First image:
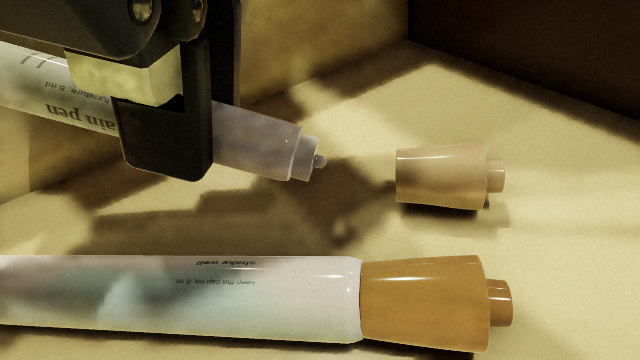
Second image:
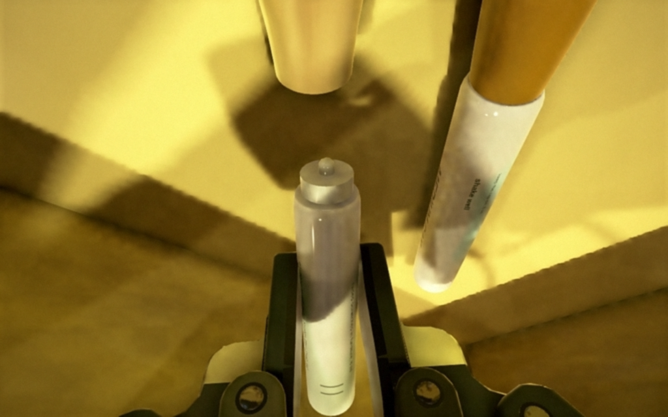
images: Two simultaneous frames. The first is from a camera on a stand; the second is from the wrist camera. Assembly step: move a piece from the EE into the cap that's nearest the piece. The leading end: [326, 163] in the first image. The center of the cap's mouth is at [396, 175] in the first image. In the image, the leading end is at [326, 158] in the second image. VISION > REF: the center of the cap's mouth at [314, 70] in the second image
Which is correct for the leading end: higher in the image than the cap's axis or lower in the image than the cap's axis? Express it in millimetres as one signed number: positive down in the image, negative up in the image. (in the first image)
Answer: -3.2

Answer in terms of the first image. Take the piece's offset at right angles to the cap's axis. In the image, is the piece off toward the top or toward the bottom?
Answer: Top

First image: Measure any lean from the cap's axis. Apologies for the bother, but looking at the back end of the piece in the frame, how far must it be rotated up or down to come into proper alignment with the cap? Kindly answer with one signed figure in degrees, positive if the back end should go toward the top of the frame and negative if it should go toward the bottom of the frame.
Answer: -15°

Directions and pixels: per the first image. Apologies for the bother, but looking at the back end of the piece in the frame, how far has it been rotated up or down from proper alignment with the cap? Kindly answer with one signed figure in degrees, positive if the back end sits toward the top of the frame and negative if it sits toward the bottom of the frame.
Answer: +15°

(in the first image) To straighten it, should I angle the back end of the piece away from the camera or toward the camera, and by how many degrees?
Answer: Away from the camera, 12 degrees

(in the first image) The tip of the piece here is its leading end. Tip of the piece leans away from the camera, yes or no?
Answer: Yes

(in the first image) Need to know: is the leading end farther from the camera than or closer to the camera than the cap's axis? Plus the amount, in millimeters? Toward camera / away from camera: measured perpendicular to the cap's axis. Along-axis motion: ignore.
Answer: Closer, 4.8 mm
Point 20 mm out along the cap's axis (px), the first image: [325, 174]
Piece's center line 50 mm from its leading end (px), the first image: [153, 115]
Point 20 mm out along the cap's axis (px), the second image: [317, 144]
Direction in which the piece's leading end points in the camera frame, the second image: [-0.01, -0.81, -0.58]
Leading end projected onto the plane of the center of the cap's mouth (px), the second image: [325, 88]
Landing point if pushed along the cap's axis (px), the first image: [395, 163]

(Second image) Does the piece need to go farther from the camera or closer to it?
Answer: Farther from the camera, by 5.4 mm.
